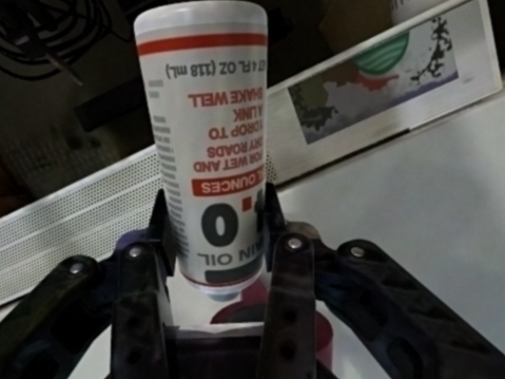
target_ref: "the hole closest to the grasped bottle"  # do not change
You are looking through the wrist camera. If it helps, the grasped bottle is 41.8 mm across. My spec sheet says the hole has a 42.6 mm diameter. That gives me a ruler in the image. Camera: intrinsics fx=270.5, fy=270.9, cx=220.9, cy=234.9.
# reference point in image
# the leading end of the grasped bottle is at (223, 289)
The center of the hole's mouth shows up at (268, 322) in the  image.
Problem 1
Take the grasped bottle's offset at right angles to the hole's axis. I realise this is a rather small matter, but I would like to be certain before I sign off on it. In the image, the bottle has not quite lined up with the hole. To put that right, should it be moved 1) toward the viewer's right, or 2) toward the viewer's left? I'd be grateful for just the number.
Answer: 1
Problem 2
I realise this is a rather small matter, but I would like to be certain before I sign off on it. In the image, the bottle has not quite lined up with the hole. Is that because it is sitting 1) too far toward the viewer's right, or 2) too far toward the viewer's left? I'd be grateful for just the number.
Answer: 2
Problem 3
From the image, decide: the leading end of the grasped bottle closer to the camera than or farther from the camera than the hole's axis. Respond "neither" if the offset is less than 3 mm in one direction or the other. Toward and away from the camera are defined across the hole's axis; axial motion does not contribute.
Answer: closer
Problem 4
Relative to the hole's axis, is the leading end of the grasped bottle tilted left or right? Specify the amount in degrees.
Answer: left, 1°
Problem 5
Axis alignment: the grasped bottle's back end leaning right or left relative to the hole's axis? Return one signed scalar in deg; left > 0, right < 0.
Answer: -1
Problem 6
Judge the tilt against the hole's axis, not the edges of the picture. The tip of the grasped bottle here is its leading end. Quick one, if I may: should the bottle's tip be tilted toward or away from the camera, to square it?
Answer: Toward
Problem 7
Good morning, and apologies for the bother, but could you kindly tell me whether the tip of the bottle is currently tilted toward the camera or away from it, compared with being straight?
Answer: Away
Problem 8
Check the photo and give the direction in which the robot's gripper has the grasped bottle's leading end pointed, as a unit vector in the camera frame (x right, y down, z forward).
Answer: [0.07, 0.85, 0.52]
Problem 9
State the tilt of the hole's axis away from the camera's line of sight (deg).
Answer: 61°
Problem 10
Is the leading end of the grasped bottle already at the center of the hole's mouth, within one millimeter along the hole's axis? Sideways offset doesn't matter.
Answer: no
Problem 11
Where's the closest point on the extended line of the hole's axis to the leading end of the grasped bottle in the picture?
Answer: (267, 284)
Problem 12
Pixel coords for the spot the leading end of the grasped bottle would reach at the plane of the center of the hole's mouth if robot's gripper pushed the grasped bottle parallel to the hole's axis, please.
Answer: (225, 328)
